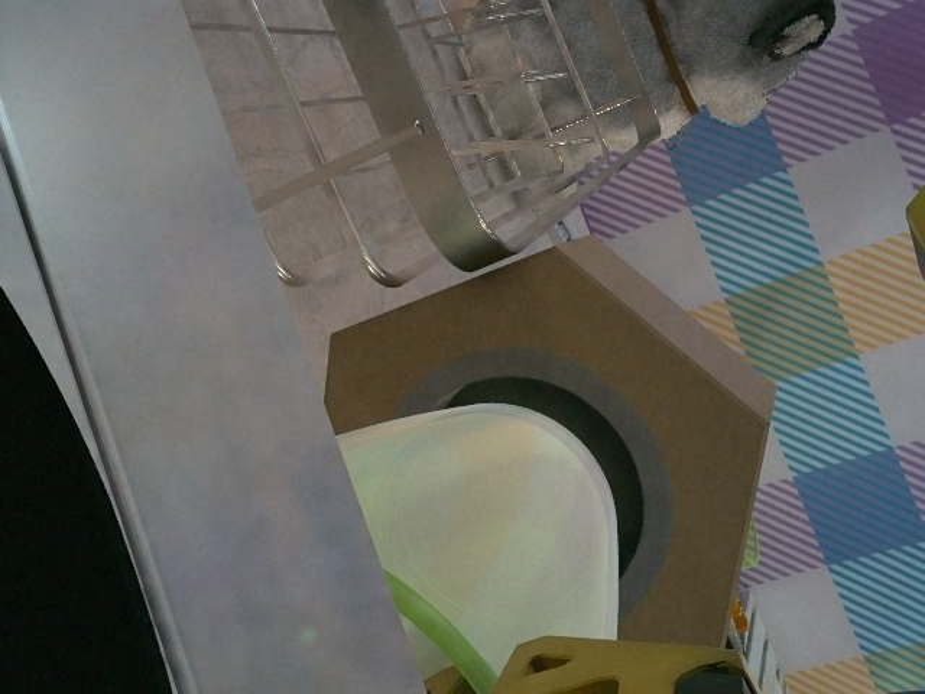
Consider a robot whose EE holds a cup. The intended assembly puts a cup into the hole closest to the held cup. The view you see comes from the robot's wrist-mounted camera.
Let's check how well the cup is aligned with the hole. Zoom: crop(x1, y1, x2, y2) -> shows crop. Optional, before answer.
crop(420, 254, 860, 694)
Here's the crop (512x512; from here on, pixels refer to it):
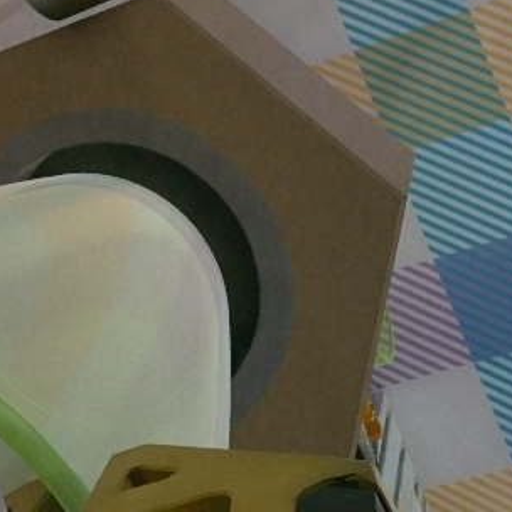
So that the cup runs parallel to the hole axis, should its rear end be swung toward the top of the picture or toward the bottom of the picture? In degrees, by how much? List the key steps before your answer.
Leading end at [91, 307]
50 mm back along its center line: [22, 391]
If it were straight, that would be at [6, 402]
The difference has a component of 13.4 px toward the top of the picture
At about 5.48 px/mm, that's 13.4 / 5.48 = 2.4 mm
Its rear end leans asin(2.4 / 50) = 3° that way, so its leading end points toward the bottom of the picture
Answer: 3 deg down
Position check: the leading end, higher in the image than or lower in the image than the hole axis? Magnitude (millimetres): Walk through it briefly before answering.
Leading end at [91, 307], hole at [112, 286]
Gap along the axis ≈ 16.5 mm
Pushed straight in, it lands at [112, 283]
Its miss has a component of 2.2 px toward the top of the picture
Scale that way ≈ 4.27 px/mm
Offset = 2.2 / 4.27 = 0.5 mm
Answer: 0.5 mm higher
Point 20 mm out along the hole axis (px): [86, 315]
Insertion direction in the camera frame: [0.32, -0.17, 0.93]
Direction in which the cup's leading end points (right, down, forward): [0.27, -0.12, 0.96]
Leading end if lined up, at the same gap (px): [91, 310]
